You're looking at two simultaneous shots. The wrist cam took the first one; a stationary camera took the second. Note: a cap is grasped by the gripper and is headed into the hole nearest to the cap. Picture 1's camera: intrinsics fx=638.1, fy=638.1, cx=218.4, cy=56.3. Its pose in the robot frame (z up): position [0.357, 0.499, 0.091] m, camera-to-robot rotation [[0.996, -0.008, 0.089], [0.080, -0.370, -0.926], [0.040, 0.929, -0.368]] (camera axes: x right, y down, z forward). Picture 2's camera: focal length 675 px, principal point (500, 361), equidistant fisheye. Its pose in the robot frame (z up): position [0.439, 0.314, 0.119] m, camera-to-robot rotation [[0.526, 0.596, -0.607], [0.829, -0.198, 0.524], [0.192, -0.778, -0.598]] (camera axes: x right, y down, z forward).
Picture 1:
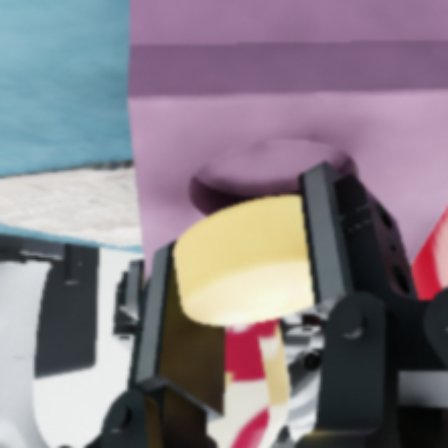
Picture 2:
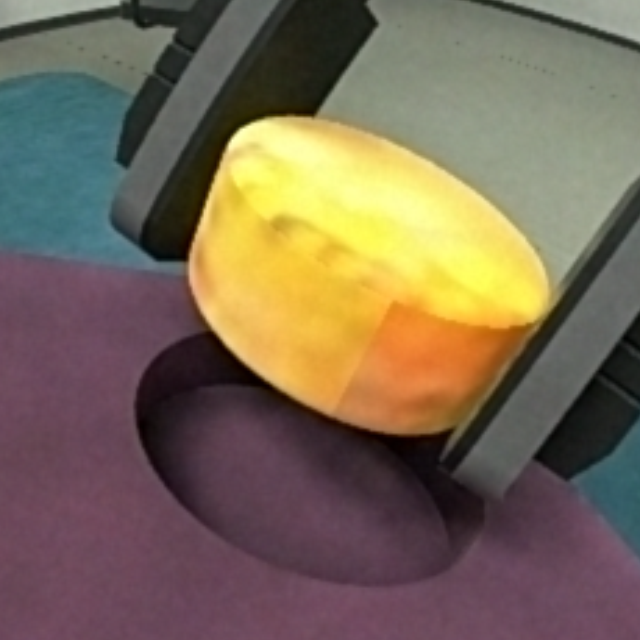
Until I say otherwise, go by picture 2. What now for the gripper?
Swing the cap's back end 3° left and 8° away from the camera, pivoting on its leading end. Shift the cap 3.1 mm right and 6.6 mm toward the camera. Then push it straight in.
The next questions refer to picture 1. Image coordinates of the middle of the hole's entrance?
(273, 187)
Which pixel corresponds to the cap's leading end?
(251, 230)
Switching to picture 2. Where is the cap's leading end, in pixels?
(344, 316)
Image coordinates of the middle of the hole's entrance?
(319, 436)
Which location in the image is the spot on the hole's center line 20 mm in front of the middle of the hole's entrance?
(386, 292)
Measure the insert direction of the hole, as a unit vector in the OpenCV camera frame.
[-0.47, 0.80, 0.38]
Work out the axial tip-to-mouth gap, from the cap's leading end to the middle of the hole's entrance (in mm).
12.4 mm
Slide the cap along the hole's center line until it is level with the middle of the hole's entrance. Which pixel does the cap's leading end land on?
(308, 398)
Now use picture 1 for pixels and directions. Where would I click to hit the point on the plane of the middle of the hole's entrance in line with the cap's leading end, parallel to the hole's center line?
(247, 185)
